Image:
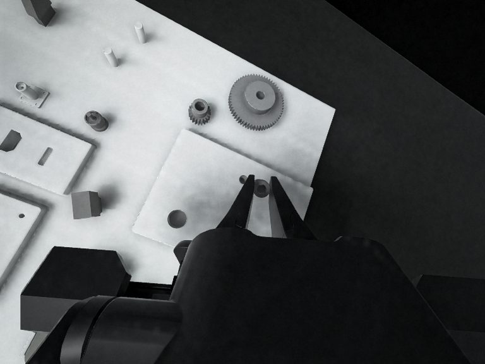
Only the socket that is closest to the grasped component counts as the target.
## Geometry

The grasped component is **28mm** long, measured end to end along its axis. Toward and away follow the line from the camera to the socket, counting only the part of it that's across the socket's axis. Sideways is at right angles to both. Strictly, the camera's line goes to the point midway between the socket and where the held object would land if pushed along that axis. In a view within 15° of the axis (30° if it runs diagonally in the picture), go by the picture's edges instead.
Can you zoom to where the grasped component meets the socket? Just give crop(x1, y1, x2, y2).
crop(200, 130, 300, 230)
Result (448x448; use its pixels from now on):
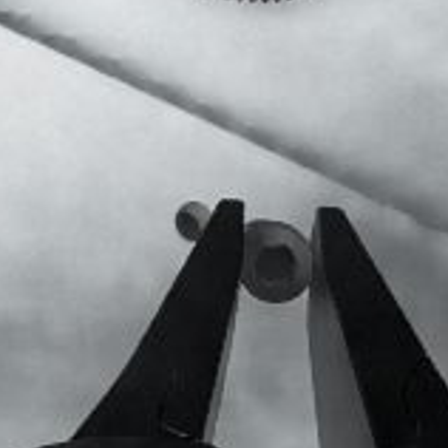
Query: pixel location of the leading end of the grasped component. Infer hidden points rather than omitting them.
x=260, y=238
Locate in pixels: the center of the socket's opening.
x=195, y=221
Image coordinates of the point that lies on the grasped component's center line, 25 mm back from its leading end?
x=274, y=262
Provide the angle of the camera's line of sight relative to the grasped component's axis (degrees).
10.7°
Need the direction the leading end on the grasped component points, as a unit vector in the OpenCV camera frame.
[-0.02, -0.15, 0.99]
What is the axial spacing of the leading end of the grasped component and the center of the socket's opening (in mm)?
30.4 mm
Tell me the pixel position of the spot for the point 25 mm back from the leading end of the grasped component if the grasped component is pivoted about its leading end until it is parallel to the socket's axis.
x=304, y=219
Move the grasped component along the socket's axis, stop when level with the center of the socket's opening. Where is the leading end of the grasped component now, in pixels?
x=220, y=255
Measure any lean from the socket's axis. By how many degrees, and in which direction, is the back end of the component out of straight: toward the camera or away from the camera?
17.7°, toward the camera
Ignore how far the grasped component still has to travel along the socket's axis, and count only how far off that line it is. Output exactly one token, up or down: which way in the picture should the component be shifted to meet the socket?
up
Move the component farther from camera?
No
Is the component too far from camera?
Yes
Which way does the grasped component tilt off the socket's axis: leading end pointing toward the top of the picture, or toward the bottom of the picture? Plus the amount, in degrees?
up, 9.1°
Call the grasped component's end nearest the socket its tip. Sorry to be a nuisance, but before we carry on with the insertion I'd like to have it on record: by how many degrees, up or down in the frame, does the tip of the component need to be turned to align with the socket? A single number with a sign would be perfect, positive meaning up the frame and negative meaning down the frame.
-9.1°
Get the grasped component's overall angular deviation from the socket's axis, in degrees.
19.8°
